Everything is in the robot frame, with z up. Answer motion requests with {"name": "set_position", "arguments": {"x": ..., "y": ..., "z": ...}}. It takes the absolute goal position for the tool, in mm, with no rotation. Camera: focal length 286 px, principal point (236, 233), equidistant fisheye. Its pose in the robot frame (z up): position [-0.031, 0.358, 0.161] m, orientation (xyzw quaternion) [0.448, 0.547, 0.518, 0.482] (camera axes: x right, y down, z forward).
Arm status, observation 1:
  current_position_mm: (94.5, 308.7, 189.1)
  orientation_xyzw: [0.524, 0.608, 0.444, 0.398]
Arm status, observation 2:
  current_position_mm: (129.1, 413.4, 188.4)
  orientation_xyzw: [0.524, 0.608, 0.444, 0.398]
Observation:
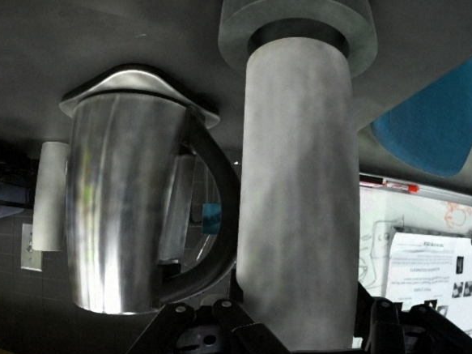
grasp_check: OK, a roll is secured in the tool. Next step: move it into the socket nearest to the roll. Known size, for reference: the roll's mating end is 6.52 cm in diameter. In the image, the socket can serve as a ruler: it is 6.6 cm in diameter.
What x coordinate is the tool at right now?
129.1
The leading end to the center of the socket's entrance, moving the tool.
{"name": "set_position", "arguments": {"x": 125.6, "y": 412.8, "z": 175.1}}
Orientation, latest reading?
[0.524, 0.608, 0.444, 0.398]
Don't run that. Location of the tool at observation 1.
(94.5, 308.7, 189.1)
